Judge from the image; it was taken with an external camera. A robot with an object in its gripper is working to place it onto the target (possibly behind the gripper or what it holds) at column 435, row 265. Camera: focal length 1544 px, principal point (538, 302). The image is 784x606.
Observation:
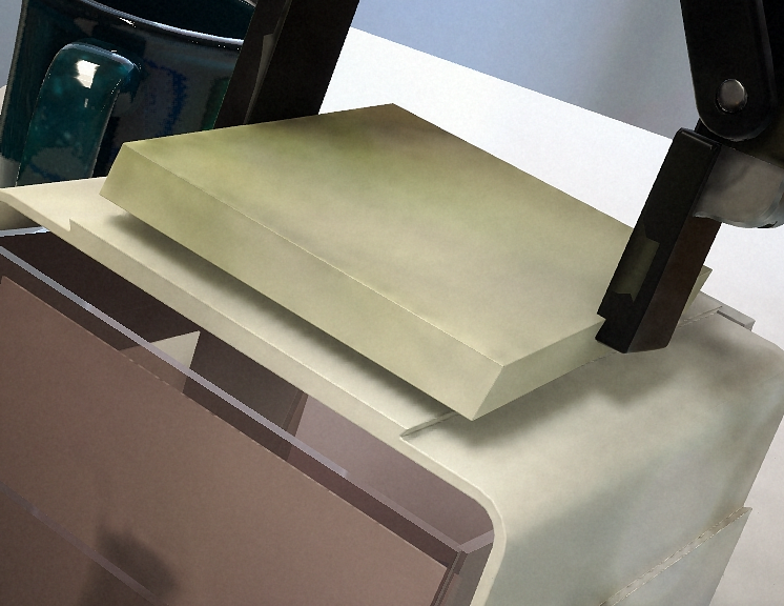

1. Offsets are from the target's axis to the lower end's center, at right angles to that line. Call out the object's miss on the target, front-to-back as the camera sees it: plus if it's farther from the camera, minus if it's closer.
-12.4 mm

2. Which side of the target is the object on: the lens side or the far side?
the lens side

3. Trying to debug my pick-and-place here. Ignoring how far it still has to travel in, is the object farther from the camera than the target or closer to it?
Closer

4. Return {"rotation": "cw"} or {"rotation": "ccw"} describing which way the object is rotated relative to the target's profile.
{"rotation": "ccw"}

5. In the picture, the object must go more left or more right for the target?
More right

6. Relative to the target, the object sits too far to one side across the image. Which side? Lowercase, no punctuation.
left

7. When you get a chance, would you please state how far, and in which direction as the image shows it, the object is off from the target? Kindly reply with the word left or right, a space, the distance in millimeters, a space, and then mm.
left 4.2 mm
